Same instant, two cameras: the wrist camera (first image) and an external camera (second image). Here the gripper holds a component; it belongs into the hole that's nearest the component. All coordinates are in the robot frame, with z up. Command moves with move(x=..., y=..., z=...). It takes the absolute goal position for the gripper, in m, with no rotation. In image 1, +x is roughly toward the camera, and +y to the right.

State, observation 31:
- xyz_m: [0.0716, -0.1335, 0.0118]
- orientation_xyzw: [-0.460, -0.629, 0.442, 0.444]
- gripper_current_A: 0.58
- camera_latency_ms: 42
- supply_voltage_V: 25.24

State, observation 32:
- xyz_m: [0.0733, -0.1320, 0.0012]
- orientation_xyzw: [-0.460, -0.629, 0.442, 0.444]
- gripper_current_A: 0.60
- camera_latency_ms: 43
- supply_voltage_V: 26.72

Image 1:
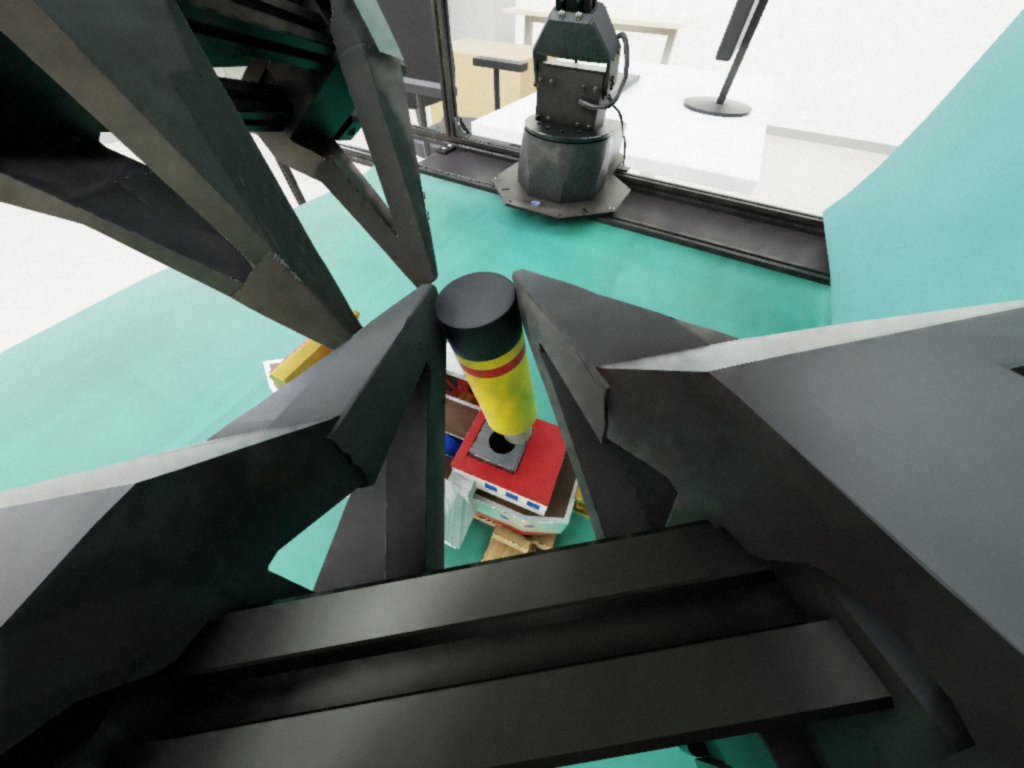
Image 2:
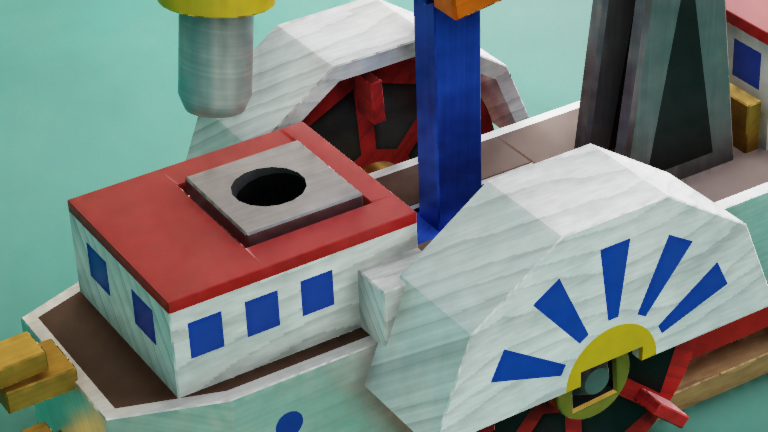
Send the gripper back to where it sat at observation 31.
move(x=0.0716, y=-0.1335, z=0.0118)
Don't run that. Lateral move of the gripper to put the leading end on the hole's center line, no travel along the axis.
move(x=0.0685, y=-0.1400, z=0.0012)
